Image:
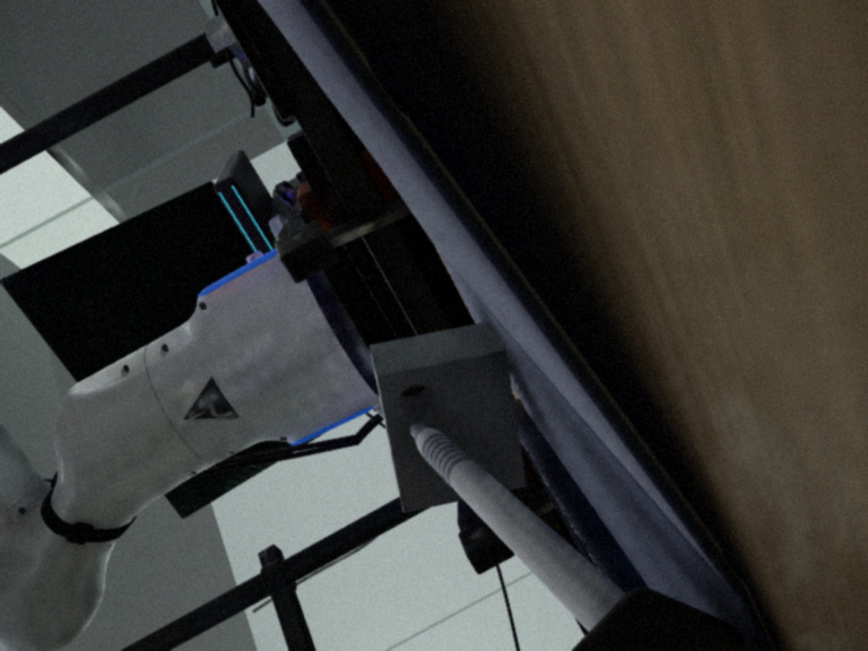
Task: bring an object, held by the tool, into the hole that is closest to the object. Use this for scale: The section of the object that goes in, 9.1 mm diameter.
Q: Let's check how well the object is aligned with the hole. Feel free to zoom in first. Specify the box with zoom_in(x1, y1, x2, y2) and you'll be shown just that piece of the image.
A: zoom_in(340, 350, 490, 500)
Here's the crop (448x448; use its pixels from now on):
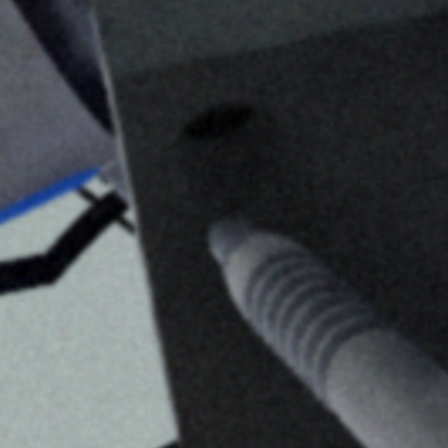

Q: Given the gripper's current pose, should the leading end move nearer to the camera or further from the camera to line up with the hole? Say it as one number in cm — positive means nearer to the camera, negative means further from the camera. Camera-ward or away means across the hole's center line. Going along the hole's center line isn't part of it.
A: 0.4

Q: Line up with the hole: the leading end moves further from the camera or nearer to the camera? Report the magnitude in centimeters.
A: 0.4 cm nearer

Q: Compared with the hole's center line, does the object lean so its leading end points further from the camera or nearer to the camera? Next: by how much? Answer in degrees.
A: 4° further

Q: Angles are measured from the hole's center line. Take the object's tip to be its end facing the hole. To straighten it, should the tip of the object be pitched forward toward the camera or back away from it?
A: The tip should be pitched forward toward the camera.

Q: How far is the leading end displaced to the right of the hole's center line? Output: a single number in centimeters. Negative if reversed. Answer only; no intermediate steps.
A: -0.3

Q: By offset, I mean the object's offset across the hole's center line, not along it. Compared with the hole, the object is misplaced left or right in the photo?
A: Left

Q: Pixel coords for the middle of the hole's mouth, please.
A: (234, 164)

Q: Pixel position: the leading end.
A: (225, 234)

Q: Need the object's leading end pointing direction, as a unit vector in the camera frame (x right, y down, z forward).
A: [-0.27, -0.12, 0.95]

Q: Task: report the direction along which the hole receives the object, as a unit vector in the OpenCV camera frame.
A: [-0.14, -0.25, 0.96]

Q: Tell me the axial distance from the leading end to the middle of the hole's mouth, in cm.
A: 0.8

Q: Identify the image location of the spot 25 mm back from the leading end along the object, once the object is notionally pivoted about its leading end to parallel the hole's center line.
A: (256, 332)

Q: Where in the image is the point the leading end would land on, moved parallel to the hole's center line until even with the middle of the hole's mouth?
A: (217, 208)

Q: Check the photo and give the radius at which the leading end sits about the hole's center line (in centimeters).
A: 0.5
